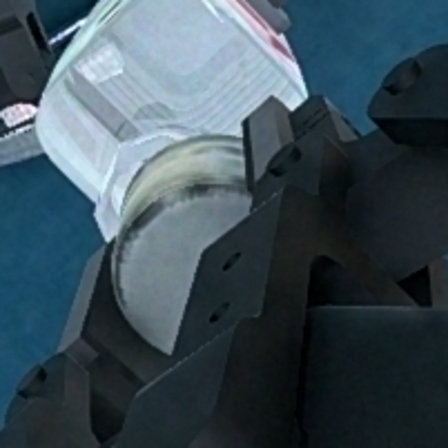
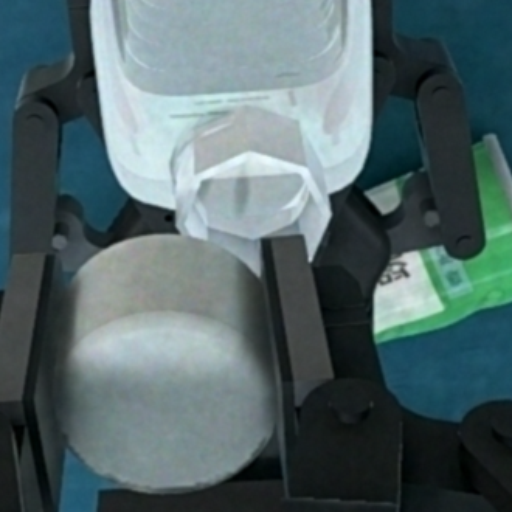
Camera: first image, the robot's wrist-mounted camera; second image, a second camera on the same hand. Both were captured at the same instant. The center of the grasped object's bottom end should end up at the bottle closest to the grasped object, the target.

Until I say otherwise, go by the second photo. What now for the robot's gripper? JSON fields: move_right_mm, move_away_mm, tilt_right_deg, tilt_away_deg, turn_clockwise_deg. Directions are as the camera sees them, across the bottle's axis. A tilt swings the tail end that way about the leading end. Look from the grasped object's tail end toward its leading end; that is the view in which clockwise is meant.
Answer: {"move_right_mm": 14.5, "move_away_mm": -0.6, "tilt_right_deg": -1, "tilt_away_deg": 0, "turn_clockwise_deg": 0}
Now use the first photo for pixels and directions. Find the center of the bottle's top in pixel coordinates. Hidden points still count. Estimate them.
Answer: (160,215)
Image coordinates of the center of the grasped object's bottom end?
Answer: (214,223)
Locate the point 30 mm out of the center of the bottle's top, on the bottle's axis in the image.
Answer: (153,280)
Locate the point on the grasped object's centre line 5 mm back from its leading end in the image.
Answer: (214,235)
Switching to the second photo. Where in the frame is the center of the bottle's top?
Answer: (253,220)
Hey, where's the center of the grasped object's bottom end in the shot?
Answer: (165,323)
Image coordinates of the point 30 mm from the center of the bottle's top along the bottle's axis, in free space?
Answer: (261,323)
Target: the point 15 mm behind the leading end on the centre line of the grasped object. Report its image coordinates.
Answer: (165,386)
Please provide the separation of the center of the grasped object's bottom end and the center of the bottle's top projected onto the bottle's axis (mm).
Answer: 28.7 mm
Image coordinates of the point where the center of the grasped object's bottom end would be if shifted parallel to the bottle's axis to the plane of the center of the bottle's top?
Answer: (168,225)
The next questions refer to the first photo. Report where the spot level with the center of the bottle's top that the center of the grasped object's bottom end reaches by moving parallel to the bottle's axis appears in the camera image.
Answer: (213,169)
